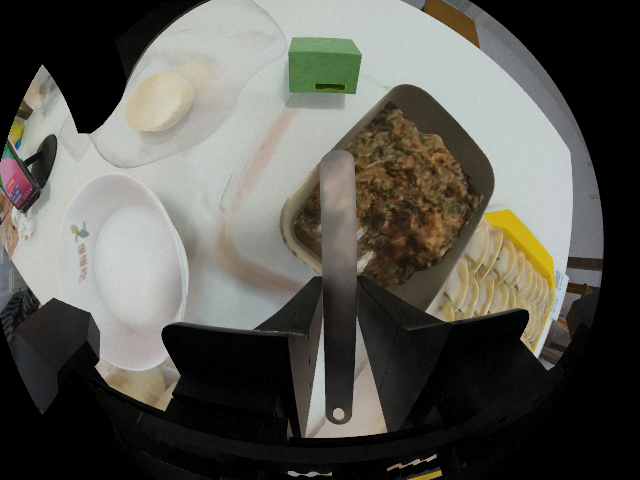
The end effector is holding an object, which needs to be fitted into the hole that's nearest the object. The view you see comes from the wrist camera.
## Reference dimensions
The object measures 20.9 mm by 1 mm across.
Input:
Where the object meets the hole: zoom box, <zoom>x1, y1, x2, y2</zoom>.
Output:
<zoom>240, 40, 470, 270</zoom>
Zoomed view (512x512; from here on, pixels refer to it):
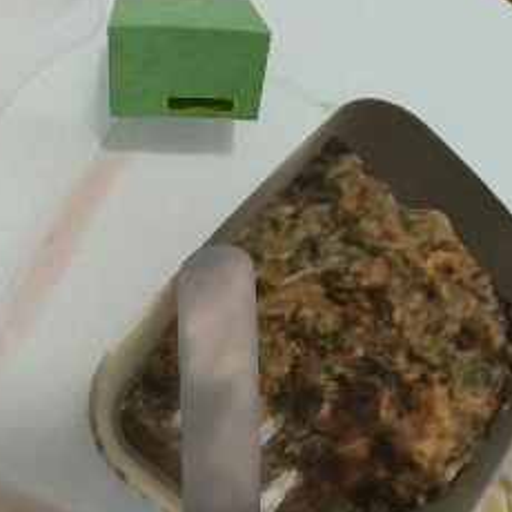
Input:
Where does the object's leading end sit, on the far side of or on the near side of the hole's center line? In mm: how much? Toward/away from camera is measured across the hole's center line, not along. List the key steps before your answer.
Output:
Leading end at [214, 245], hole at [200, 104]
Gap along the axis ≈ 85.1 mm
Pushed straight in, it lands at [195, 111]
Its miss has a component of 6.2 px to the far side
Scale that way ≈ 2.13 px/mm
Offset = 6.2 / 2.13 = 2.9 mm
=> far side, 2.9 mm
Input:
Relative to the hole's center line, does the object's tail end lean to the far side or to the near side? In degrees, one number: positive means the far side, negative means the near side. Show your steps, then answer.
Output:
Leading end at [214, 245]
50 mm back along its center line: [219, 409]
If it were straight, that would be at [232, 398]
The difference has a component of 11.0 px to the far side
At about 2.26 px/mm, that's 11.0 / 2.26 = 4.9 mm
Its tail end leans asin(4.9 / 50) = 6° that way, so its leading end points to the near side
=> 6
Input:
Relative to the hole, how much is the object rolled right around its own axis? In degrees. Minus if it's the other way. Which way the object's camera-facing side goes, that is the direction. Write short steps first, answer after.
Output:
Across its leading end, its midline runs from [195, 248] to [233, 242]
Matched to the hole, that would run from [194, 244] to [233, 246]
So it's rolled about 19° left
=> -19
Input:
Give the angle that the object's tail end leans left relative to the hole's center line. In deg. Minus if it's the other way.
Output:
4
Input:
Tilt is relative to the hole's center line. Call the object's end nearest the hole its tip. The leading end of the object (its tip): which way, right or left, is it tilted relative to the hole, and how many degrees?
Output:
Right, 4°
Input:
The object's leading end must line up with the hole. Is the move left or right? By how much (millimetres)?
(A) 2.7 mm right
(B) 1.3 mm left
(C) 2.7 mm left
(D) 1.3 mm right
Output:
A
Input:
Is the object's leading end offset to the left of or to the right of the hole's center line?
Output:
left
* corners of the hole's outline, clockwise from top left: [167, 96], [234, 99], [232, 112], [167, 109]
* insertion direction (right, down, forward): [-0.04, -0.90, 0.44]
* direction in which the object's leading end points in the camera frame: [0.01, -0.94, 0.34]
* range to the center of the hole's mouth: 21.3 cm
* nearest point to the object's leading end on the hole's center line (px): [222, 236]
